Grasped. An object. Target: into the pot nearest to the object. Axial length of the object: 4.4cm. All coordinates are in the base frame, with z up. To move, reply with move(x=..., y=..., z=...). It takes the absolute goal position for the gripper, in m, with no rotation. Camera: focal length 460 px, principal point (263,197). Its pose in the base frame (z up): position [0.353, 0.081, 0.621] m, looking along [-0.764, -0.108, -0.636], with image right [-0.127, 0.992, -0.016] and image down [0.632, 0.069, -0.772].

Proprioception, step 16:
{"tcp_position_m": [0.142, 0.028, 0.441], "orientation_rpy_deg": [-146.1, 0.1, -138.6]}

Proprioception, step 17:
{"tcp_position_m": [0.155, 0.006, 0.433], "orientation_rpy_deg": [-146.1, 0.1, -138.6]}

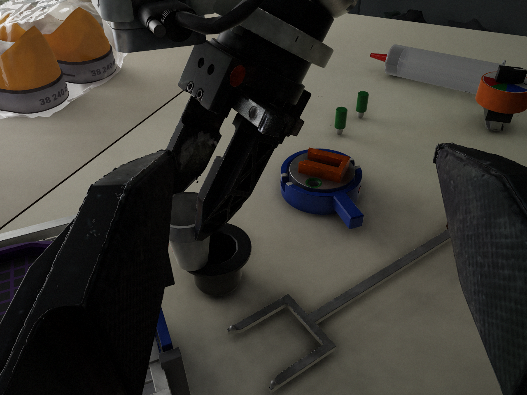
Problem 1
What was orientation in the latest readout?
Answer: [-146.1, 0.1, -138.6]

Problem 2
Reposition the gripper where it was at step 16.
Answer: move(x=0.142, y=0.028, z=0.441)

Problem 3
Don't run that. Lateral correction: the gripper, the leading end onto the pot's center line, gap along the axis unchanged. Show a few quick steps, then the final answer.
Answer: Now at [0.155, 0.006, 0.433]
Move by [-0.014, 0.011, 0.000]
x: 0.155 - 0.014 = 0.141
y: 0.006 + 0.011 = 0.017
z: 0.433 + 0.000 = 0.433
Answer: move(x=0.141, y=0.017, z=0.433)
